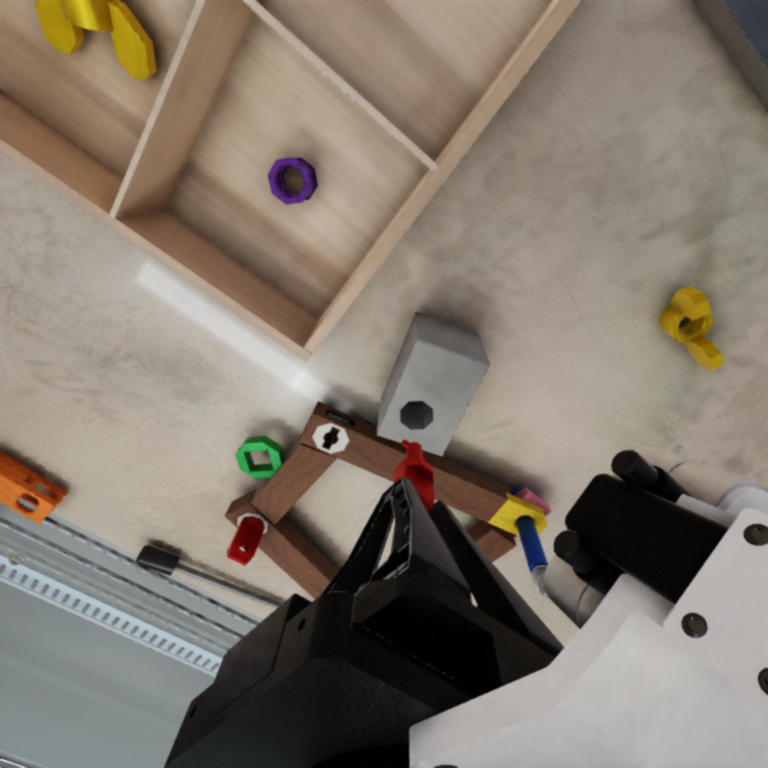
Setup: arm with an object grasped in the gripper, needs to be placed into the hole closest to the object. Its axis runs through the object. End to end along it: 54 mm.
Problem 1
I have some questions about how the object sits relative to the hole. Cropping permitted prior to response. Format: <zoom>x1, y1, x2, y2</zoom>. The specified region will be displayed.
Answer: <zoom>360, 370, 520, 530</zoom>
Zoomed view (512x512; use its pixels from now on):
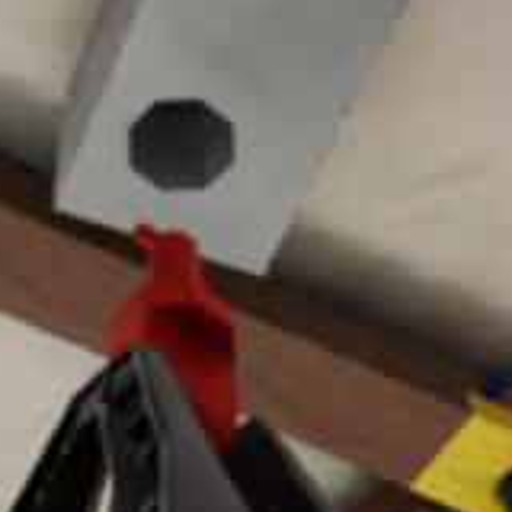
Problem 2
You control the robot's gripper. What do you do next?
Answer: Shift the object 1.5 mm right and 1.7 mm to the near side. Then push it straight in.
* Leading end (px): [173, 245]
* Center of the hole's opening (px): [180, 145]
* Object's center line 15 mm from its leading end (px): [173, 303]
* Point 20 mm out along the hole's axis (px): [182, 209]
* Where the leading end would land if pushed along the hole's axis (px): [172, 153]
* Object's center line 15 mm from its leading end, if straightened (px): [174, 303]
